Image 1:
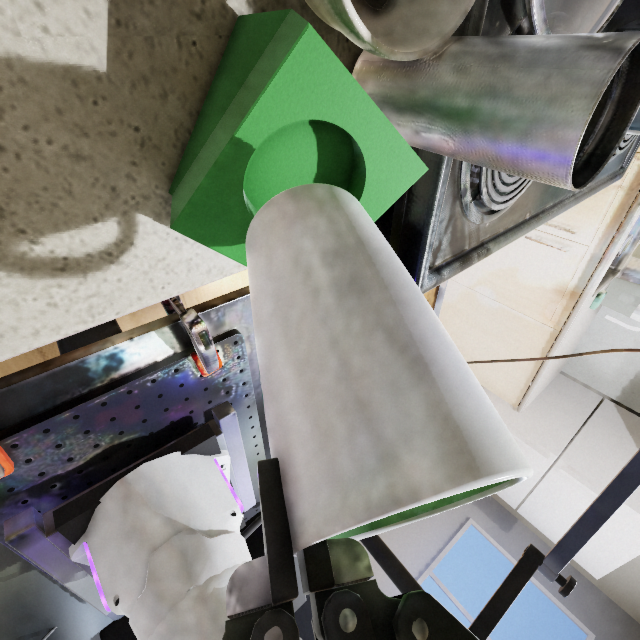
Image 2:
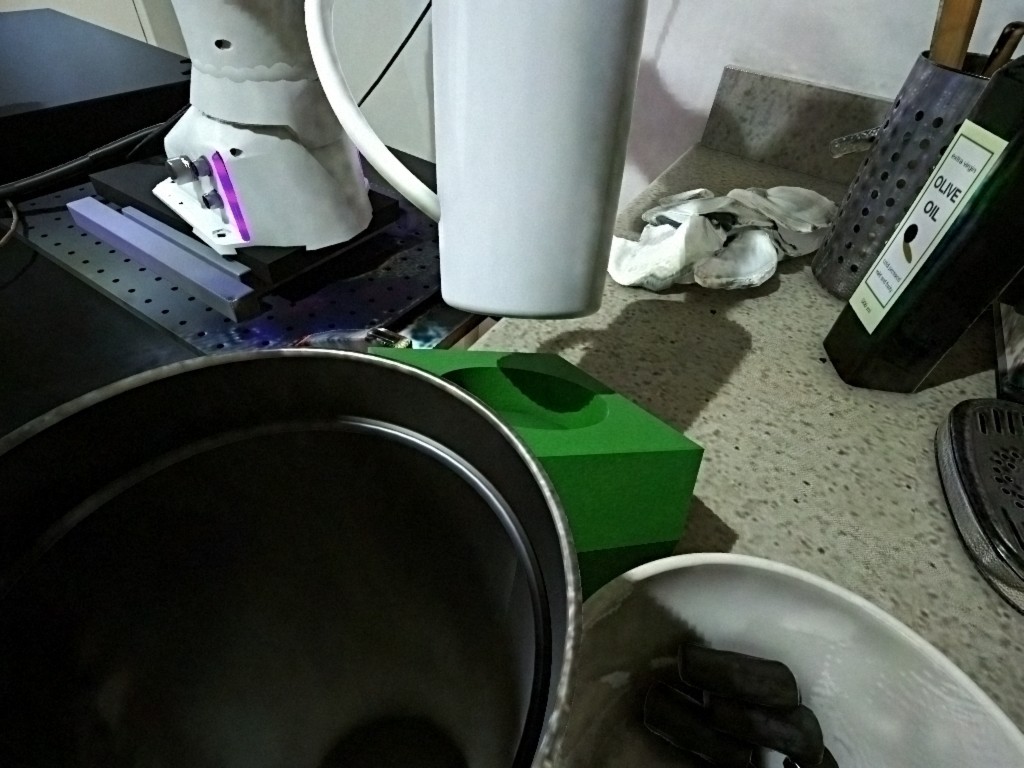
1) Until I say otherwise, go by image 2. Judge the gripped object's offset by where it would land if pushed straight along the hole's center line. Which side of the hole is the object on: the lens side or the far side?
the far side
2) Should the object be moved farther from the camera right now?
No
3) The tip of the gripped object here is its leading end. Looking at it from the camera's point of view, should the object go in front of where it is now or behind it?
front
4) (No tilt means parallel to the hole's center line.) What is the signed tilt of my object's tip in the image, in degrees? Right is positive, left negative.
4.3°
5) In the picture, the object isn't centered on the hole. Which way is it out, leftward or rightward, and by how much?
Leftward, 6.0 mm
